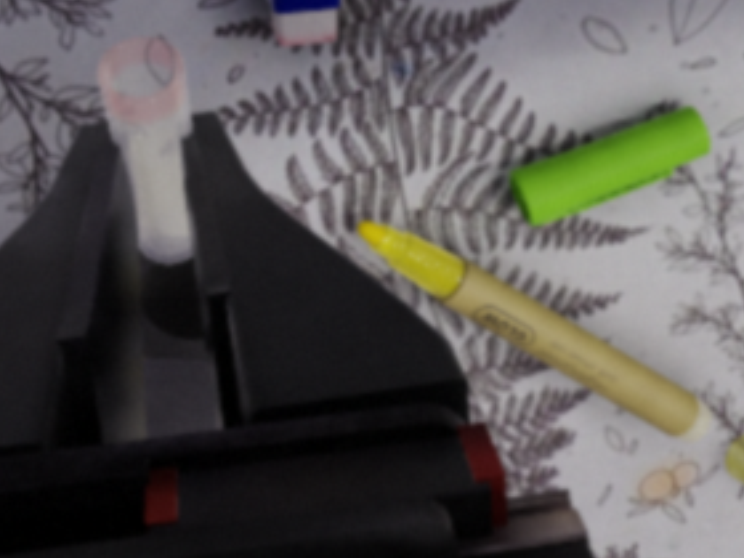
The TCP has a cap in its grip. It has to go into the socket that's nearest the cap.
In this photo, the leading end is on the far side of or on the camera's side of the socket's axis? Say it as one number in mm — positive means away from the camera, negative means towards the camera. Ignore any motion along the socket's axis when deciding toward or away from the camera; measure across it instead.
5.5
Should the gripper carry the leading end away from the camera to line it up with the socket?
No
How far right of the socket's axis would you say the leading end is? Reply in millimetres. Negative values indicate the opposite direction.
-4.8
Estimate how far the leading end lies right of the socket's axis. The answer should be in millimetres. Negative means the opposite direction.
-4.8
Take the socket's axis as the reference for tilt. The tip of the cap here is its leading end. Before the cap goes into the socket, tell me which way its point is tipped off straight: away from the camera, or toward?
Away
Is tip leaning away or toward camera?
away
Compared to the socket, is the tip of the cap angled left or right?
Right.
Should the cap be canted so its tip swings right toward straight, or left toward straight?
Left
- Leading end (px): (171, 234)
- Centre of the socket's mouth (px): (191, 296)
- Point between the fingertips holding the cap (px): (165, 204)
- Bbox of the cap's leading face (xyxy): [136, 205, 206, 264]
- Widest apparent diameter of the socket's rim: 104 px
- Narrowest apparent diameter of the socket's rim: 84 px
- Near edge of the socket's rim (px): (183, 339)
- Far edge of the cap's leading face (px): (176, 205)
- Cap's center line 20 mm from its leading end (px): (157, 160)
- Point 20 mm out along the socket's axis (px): (206, 216)
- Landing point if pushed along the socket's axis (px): (166, 263)
